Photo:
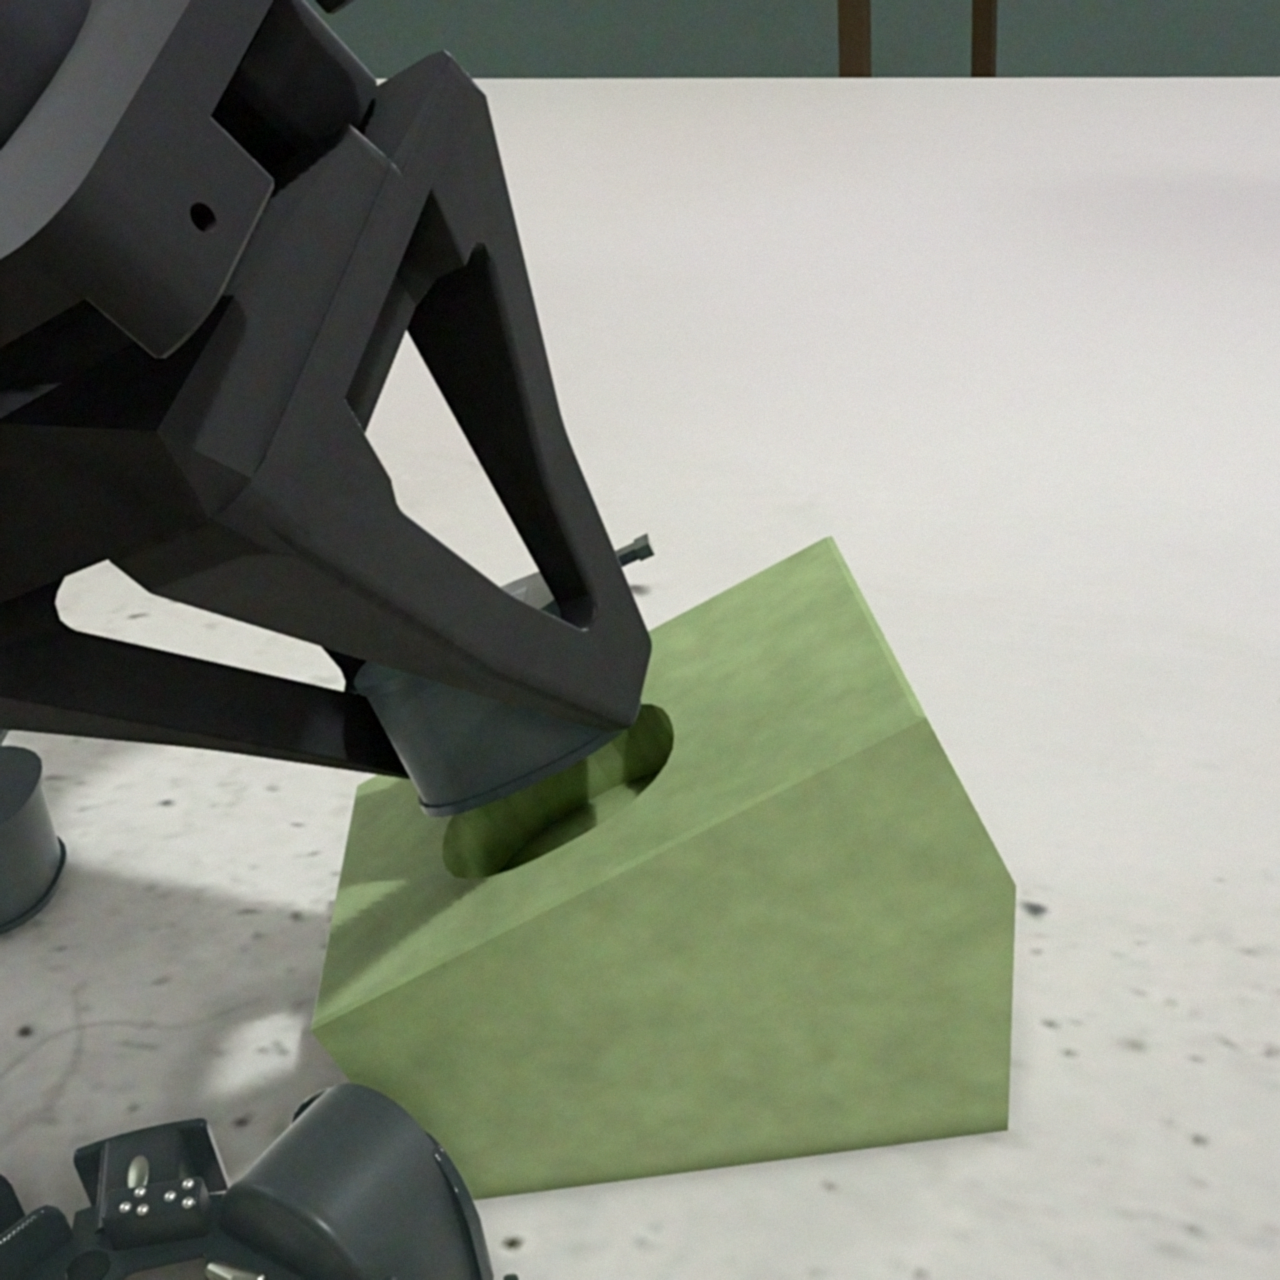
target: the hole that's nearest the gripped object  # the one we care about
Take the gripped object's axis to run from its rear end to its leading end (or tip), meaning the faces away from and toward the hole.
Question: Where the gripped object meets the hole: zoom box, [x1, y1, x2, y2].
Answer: [390, 520, 870, 1000]
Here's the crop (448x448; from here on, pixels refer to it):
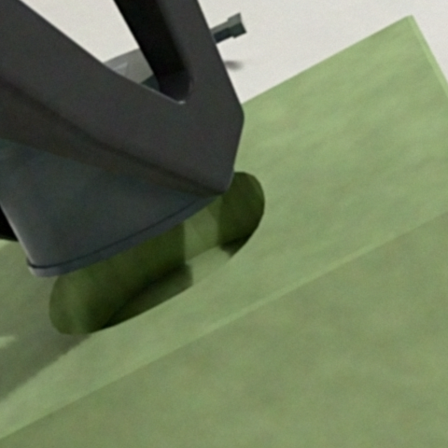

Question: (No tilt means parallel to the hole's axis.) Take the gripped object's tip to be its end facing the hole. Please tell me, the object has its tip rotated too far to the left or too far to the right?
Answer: Too far to the left.

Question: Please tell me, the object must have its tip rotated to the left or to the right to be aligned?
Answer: To the right.

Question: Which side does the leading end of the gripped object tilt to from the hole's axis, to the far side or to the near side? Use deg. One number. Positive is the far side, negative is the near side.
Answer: -7

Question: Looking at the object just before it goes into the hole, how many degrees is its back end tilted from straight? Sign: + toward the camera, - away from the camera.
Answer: -7°
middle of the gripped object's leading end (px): [133, 216]
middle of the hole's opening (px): [155, 249]
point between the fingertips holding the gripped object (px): [130, 181]
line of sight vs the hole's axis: 65 deg
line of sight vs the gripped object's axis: 74 deg
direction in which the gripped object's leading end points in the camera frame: [0.43, 0.87, 0.25]
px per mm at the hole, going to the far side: 2.9
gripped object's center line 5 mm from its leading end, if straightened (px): [115, 190]
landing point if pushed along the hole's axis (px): [155, 250]
